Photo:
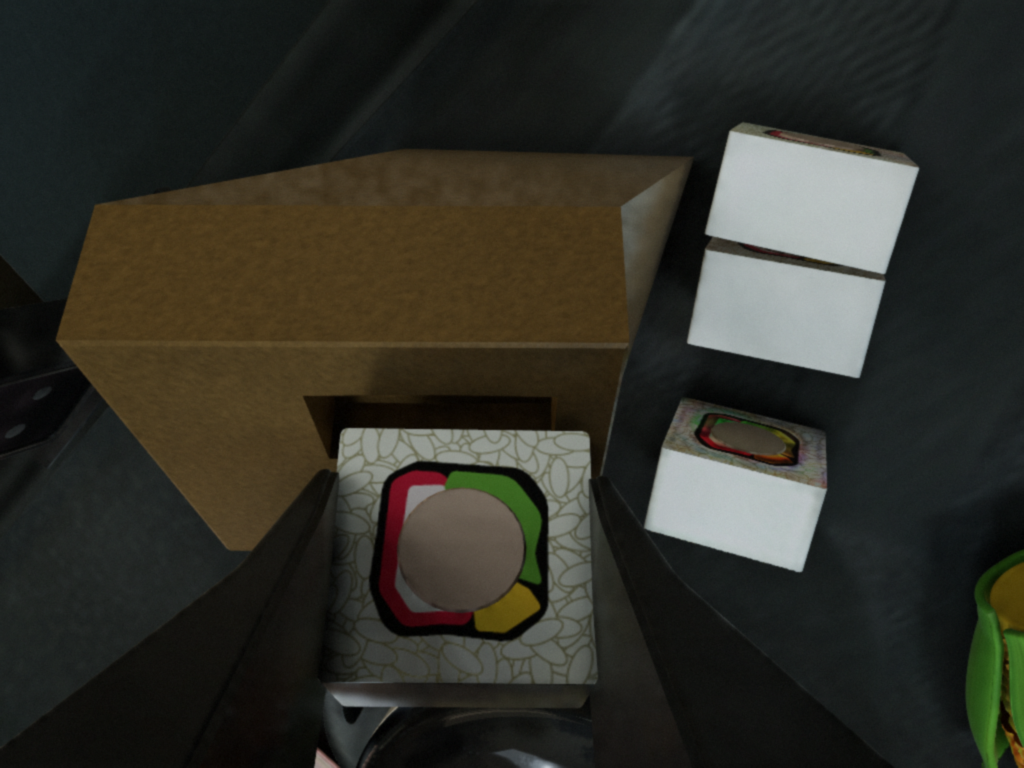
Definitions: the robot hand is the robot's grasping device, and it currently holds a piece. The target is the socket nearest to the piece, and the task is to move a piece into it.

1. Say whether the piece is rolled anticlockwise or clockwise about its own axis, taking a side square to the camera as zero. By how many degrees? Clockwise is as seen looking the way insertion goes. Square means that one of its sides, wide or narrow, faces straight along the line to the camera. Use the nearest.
1.8° anticlockwise

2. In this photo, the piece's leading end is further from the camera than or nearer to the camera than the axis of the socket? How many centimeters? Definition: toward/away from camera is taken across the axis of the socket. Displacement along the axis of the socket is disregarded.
0.18 cm nearer

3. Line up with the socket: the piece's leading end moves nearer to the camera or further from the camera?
further

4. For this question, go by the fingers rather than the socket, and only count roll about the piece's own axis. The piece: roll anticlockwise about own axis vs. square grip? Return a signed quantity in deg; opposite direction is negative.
1.4

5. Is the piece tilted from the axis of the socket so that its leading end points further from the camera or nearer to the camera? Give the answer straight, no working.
nearer

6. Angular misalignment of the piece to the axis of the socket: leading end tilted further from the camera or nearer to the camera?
nearer
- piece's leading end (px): (466, 457)
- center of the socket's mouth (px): (435, 429)
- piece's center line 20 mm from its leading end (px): (463, 581)
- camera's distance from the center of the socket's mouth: 15.1 cm
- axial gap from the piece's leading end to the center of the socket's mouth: 0.54 cm
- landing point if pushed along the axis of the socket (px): (467, 426)
